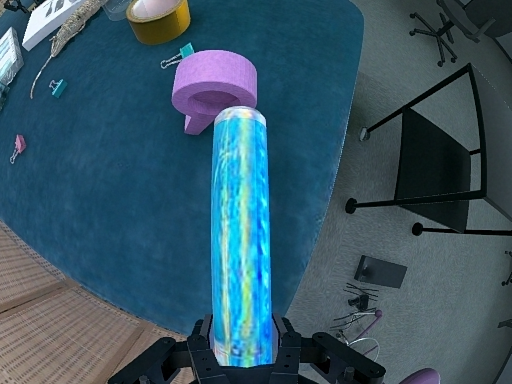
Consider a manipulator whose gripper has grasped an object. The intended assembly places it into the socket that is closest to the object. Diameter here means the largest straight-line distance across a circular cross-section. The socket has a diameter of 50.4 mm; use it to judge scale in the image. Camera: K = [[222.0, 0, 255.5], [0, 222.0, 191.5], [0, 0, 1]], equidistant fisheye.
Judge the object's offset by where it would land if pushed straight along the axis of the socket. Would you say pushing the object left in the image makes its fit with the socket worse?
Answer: No
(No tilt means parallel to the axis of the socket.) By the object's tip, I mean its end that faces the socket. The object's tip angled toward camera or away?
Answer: away
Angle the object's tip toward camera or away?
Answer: toward
